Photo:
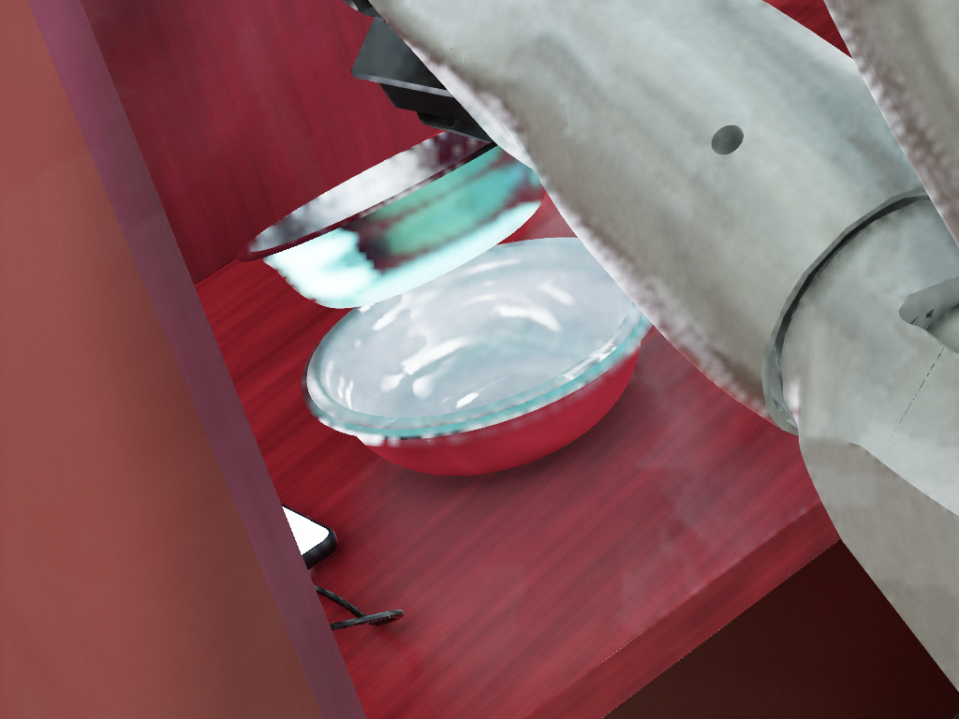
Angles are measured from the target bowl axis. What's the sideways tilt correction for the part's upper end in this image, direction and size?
Right, 8.1°
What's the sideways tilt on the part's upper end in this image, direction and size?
Left, 8.1°
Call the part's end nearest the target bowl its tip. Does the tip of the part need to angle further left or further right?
Further left
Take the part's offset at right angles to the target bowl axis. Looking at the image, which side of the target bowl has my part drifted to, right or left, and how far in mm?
Left, 6 mm
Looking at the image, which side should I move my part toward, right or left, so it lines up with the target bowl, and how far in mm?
Right, 6 mm
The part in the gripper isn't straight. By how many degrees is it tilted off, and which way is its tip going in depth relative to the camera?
15.9°, tip toward the camera
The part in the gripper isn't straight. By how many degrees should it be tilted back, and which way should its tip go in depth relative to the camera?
15.9°, tip away from the camera
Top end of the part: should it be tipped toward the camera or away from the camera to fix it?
toward
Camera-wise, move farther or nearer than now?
Nearer
